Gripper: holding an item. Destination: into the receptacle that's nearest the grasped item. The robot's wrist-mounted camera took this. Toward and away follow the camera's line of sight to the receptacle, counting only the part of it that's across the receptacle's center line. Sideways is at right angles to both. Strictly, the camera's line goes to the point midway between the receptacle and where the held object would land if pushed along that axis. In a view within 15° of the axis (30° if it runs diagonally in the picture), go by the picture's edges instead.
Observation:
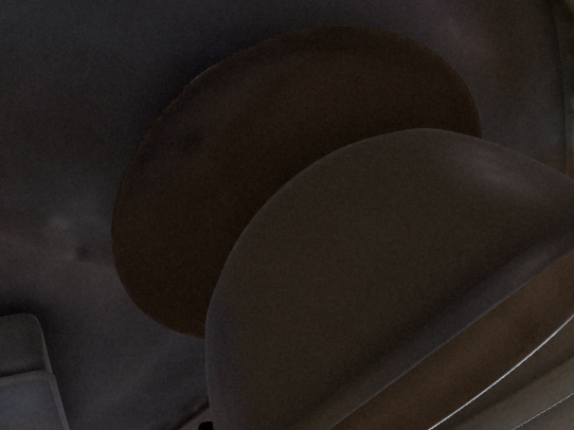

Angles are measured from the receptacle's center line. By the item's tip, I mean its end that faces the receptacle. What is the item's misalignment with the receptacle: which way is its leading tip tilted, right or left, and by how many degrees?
Left, 6 degrees

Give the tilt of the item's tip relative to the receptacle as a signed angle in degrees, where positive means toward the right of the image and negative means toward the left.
-6°

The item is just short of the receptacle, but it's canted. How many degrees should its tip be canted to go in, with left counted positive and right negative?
-6°

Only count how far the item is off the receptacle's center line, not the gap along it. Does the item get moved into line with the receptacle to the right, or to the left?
left

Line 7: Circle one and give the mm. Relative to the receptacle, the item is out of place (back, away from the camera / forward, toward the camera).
Back, away from the camera, 10 mm

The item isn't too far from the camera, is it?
Yes, it is.

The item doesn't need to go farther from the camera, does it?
No, it doesn't.
